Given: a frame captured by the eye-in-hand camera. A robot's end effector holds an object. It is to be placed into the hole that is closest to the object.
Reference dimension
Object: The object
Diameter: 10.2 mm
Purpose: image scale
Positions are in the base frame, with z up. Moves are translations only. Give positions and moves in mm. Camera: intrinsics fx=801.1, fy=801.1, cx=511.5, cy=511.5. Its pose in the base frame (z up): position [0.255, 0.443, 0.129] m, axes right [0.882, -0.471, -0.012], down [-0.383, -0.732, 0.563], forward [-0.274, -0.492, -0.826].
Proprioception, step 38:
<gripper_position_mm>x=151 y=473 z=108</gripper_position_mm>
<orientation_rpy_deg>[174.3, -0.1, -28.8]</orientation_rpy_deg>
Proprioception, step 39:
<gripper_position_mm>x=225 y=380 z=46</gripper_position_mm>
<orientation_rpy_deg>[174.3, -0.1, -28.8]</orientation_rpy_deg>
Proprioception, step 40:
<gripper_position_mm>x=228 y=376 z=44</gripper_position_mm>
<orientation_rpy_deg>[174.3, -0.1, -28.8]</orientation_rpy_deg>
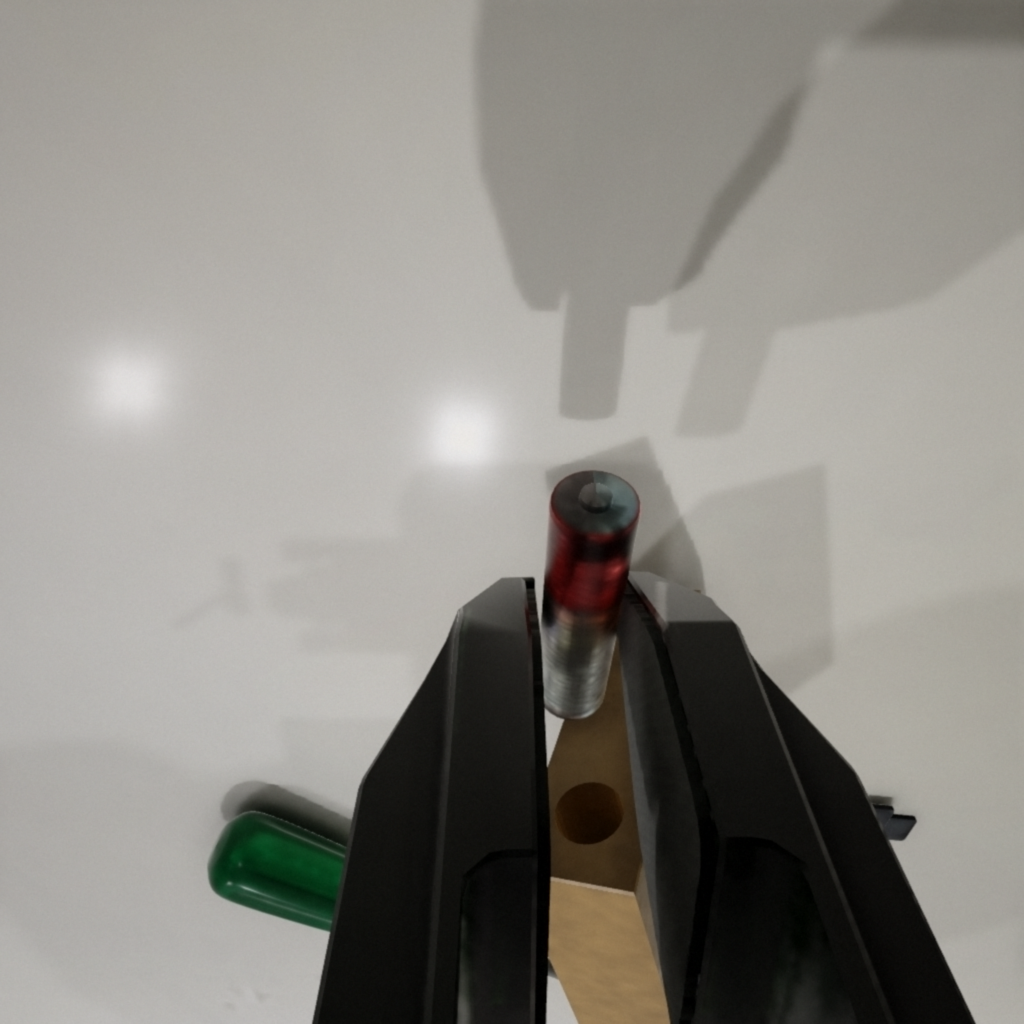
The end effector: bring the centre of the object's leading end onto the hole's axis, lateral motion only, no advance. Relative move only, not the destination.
x=-1 y=0 z=9

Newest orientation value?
[174.3, -0.1, -28.8]

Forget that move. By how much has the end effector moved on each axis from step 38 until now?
x=77 y=-97 z=-64
